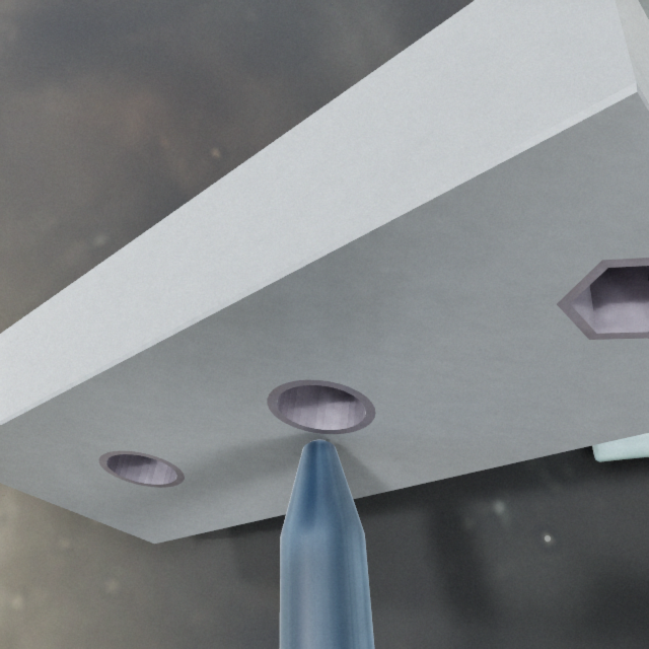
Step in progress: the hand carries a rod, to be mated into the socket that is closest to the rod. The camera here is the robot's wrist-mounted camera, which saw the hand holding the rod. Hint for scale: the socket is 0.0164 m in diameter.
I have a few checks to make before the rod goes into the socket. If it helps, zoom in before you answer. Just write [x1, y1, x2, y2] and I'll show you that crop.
[110, 299, 460, 649]
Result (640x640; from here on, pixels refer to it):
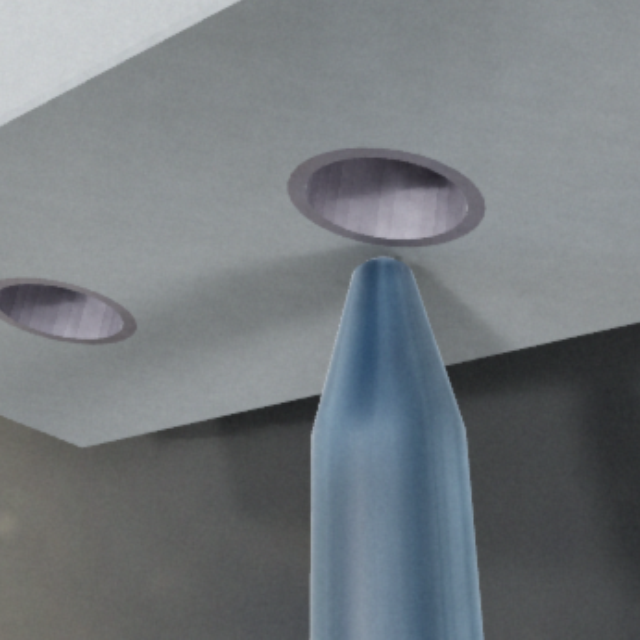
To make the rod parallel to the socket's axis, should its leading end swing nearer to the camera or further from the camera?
nearer
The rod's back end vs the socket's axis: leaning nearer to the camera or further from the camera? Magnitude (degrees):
nearer, 9°
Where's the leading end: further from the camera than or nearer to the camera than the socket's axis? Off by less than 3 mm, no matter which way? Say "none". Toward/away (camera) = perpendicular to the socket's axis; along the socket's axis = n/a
further
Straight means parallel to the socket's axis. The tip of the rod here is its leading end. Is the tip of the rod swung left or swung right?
It's swung left.
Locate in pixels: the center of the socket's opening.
(385, 200)
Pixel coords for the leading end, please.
(382, 268)
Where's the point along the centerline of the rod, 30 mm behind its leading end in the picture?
(393, 550)
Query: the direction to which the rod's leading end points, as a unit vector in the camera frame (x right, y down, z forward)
[-0.04, -0.72, 0.69]
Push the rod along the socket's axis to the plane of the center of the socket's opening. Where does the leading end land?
(384, 251)
